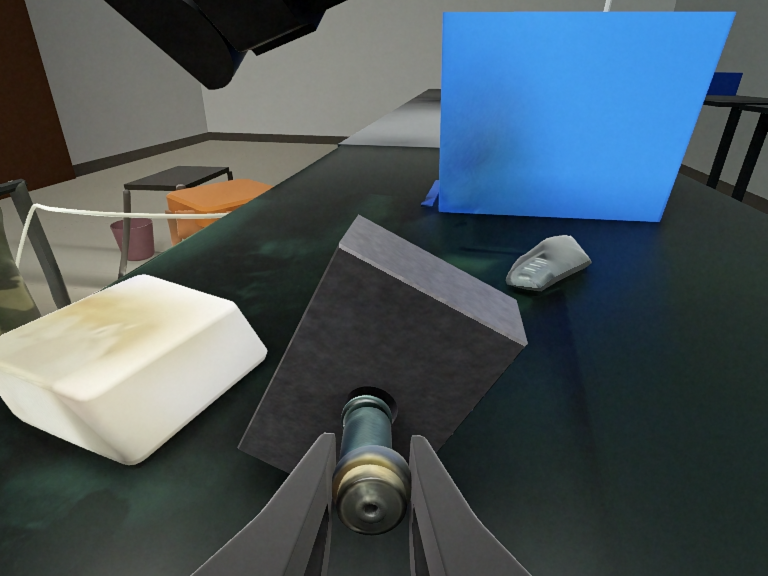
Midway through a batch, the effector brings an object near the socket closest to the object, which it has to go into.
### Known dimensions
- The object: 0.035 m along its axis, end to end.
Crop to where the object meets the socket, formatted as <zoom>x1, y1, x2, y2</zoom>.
<zoom>260, 310, 520, 570</zoom>
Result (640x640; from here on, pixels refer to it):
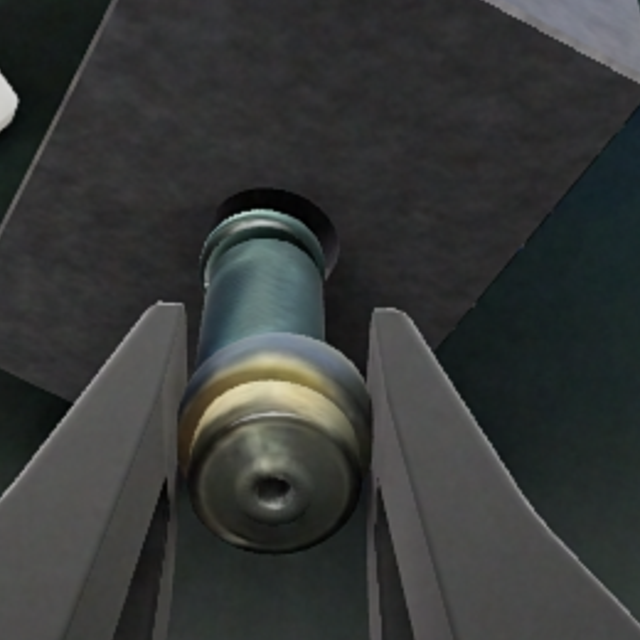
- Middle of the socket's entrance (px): (274, 242)
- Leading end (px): (262, 263)
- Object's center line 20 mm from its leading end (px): (257, 378)
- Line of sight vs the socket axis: 42°
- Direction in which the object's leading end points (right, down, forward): [-0.01, -0.28, 0.96]
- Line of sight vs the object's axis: 32°
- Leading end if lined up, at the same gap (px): (264, 280)
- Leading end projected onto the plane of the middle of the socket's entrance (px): (272, 225)

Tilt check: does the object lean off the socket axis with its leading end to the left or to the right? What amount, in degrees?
7° left

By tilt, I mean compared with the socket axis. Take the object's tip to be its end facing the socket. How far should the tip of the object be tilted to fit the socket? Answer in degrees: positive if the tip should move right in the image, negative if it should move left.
+7°

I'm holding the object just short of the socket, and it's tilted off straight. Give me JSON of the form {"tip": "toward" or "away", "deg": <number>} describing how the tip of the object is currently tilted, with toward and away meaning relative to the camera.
{"tip": "away", "deg": 12}

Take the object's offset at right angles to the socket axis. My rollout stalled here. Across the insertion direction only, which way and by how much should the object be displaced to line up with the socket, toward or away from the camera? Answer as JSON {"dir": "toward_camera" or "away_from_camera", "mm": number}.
{"dir": "away_from_camera", "mm": 2.4}

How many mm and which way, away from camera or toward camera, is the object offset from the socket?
2.4 mm toward the camera.
